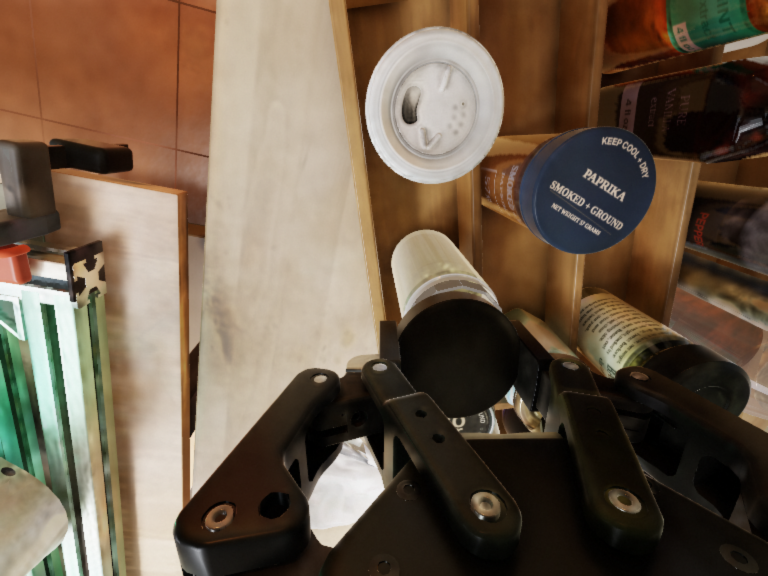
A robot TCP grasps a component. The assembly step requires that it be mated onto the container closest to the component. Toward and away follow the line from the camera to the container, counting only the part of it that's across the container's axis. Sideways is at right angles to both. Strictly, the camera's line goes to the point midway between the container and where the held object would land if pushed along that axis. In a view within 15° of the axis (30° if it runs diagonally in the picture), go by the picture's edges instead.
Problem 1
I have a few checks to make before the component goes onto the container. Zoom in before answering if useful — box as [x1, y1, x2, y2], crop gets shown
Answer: [350, 220, 540, 410]
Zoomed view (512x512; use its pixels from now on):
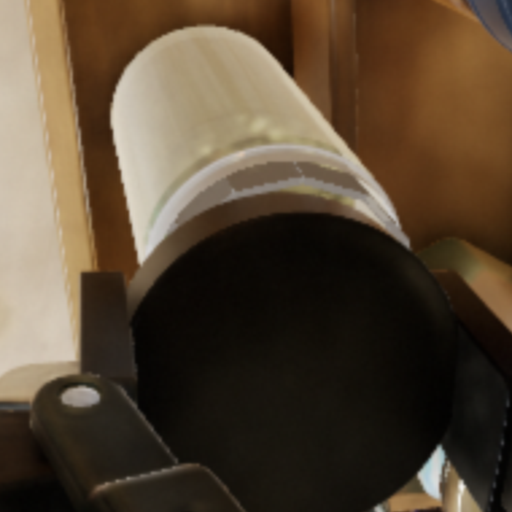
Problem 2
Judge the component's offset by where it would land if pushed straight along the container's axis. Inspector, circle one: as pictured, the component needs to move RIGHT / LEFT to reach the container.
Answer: Right
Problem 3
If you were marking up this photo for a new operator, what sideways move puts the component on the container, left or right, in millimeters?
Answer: Right, 5.4 mm
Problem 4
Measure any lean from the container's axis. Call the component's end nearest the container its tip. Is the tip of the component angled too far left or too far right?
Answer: Too far left
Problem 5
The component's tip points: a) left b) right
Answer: a
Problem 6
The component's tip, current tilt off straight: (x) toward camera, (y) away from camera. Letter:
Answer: y
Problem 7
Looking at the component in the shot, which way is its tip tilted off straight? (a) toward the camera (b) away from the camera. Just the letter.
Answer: b
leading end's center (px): [273, 347]
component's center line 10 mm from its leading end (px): [287, 374]
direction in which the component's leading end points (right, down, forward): [-0.04, -0.23, 0.97]
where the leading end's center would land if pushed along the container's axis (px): [254, 299]
